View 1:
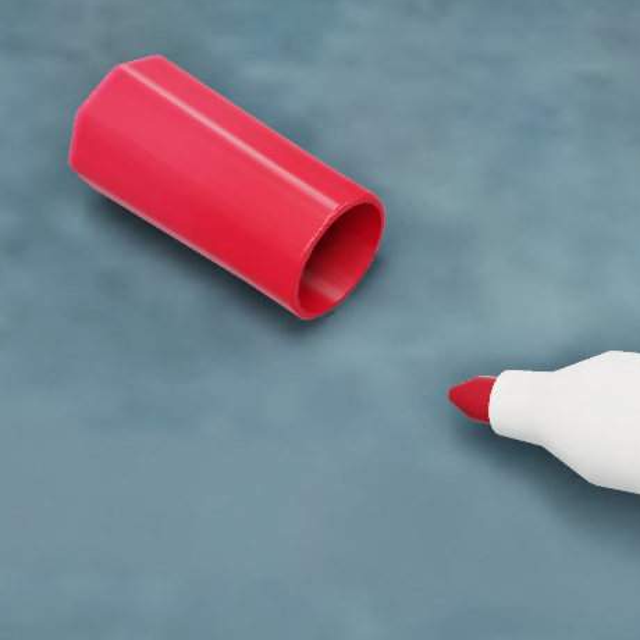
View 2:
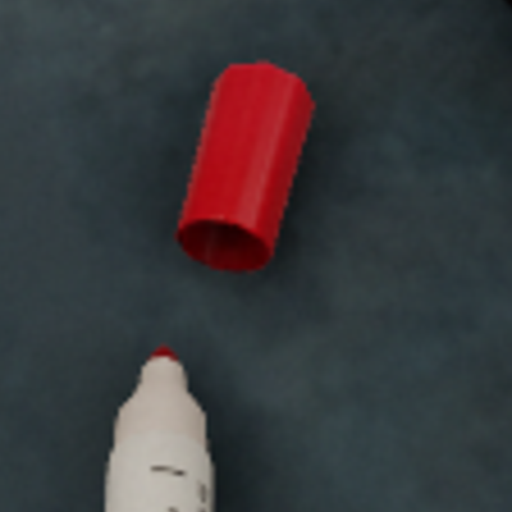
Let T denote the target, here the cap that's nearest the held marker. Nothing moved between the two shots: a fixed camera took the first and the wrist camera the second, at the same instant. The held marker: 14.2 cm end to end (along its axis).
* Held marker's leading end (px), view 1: (452, 394)
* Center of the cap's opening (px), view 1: (340, 258)
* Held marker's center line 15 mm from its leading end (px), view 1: (587, 414)
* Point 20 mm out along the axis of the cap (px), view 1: (492, 354)
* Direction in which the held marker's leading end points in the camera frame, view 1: [-0.89, -0.08, 0.45]
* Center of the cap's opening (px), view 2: (223, 246)
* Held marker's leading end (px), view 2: (163, 349)
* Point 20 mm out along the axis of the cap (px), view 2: (194, 354)
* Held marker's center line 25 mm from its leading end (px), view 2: (160, 461)
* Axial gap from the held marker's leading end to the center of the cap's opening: 19 mm
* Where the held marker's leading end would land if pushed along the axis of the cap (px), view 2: (191, 247)
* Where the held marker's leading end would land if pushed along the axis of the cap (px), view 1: (308, 300)

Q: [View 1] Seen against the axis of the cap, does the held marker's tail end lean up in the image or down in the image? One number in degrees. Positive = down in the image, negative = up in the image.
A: -21

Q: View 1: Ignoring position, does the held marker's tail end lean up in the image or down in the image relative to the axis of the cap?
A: Up

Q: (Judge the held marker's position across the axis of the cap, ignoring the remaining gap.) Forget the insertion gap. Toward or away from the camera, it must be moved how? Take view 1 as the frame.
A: Away from the camera

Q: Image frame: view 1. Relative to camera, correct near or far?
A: Far

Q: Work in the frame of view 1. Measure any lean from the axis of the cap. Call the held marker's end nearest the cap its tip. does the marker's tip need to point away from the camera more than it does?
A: no

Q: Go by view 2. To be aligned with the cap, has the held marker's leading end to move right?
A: Yes

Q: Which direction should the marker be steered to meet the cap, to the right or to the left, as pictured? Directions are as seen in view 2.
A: It should be steered to the right.
